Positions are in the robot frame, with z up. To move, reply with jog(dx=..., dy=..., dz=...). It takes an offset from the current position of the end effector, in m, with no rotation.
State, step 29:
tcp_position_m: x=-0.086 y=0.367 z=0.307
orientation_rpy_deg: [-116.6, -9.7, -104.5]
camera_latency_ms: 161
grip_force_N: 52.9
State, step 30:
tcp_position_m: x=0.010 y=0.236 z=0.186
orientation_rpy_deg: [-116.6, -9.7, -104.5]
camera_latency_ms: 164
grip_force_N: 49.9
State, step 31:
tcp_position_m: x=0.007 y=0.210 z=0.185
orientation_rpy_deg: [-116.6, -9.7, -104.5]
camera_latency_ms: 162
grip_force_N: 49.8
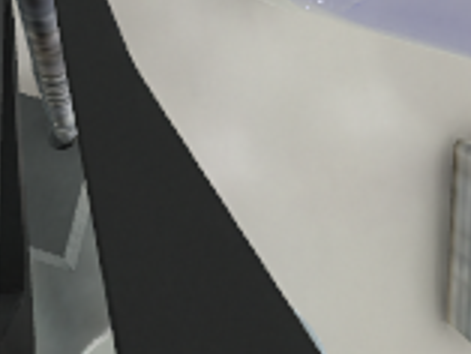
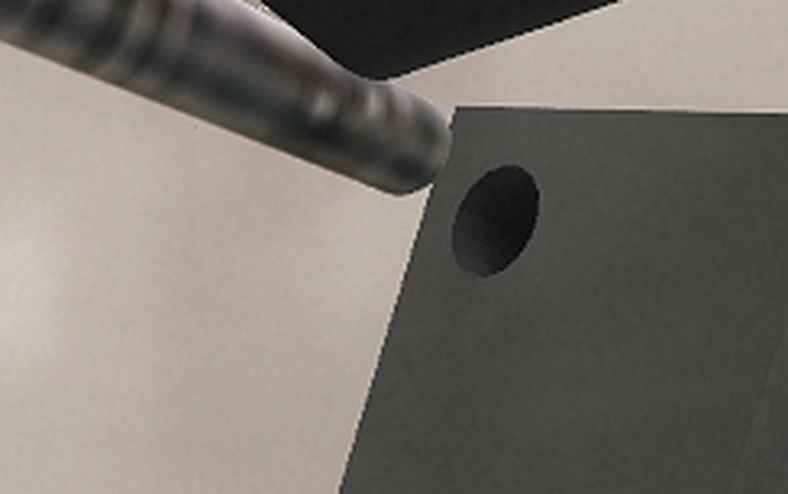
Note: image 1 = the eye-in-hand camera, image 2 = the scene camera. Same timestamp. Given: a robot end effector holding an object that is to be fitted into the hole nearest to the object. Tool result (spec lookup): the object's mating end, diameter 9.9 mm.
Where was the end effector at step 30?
x=0.010 y=0.236 z=0.186
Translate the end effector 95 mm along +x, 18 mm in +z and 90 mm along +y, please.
jog(dx=0.095, dy=0.090, dz=0.018)
